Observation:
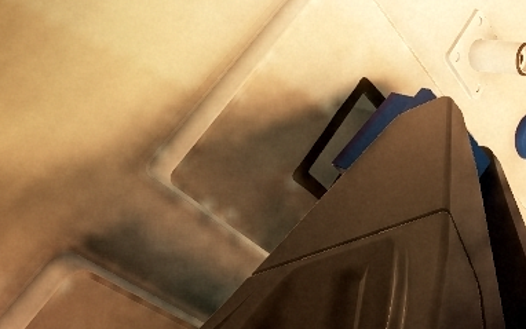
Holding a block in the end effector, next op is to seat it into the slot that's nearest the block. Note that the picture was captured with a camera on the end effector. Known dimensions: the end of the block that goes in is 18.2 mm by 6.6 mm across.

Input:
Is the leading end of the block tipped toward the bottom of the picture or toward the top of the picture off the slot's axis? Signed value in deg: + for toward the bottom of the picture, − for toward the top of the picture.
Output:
-3

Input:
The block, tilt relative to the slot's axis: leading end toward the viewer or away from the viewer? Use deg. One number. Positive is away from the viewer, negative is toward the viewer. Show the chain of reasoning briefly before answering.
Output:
If it were straight, the block would be seen about 44° from end-on
It's seen about 35° from end-on
Its rear end leans 44 - 35 = 9° toward the viewer, so its leading end points away from the viewer
=> 9

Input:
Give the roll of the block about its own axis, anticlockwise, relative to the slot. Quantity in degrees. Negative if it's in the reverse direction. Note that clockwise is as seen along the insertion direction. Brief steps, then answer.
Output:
Across its leading end, its midline runs from (341, 174) to (401, 103)
Matched to the slot, that would run from (343, 175) to (399, 101)
So it's rolled about 3° clockwise
=> -3

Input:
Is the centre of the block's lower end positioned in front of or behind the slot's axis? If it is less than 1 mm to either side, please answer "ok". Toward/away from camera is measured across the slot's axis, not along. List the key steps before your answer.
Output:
Leading end at (372, 137), slot at (347, 141)
Gap along the axis ≈ 4.6 mm
Pushed straight in, it lands at (356, 133)
Its miss has a component of 6.7 px away from the viewer
Scale that way ≈ 3.82 px/mm
Offset = 6.7 / 3.82 = 1.8 mm
=> Behind

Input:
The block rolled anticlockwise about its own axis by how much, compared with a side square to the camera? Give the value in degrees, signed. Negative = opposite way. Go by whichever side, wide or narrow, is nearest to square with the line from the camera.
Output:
-25

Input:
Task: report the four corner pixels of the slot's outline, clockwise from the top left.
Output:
(364, 90), (383, 113), (330, 193), (307, 171)

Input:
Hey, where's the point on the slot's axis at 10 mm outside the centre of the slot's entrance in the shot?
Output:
(382, 150)

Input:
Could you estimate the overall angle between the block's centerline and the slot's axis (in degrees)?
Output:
9°
